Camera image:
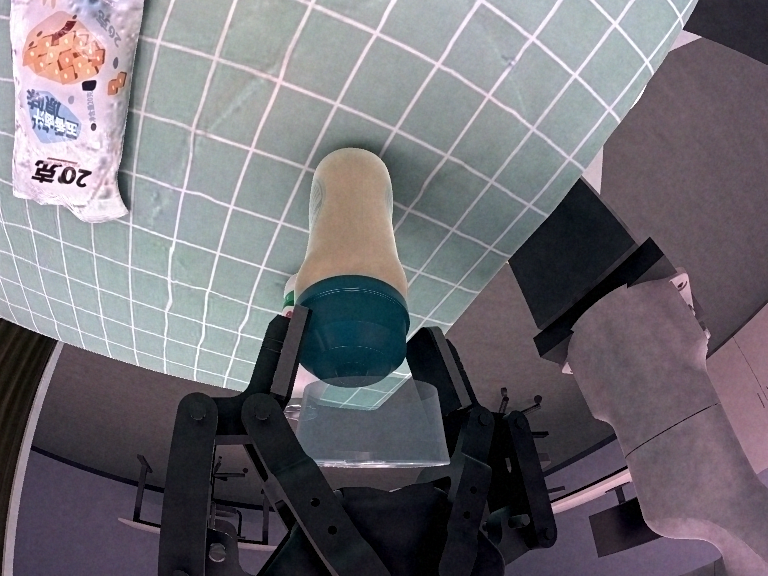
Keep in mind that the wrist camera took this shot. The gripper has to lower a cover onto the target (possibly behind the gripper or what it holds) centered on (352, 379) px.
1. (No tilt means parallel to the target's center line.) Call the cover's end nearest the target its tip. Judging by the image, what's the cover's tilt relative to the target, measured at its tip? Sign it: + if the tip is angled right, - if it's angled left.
4°
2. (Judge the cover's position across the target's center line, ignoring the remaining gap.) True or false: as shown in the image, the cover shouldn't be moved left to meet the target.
False
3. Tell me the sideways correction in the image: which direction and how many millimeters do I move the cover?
Left, 6.4 mm
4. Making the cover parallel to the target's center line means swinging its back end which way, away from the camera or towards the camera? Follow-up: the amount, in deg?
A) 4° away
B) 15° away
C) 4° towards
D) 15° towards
D
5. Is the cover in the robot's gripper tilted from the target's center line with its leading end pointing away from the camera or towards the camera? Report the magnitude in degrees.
Towards, 15°
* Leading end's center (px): [370, 393]
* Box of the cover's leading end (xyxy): [303, 375, 437, 406]
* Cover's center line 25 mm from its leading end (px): [370, 462]
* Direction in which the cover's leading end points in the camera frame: [-0.01, -0.87, 0.49]
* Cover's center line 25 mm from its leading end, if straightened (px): [375, 459]
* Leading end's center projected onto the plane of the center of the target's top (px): [369, 378]
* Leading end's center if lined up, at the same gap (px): [352, 394]
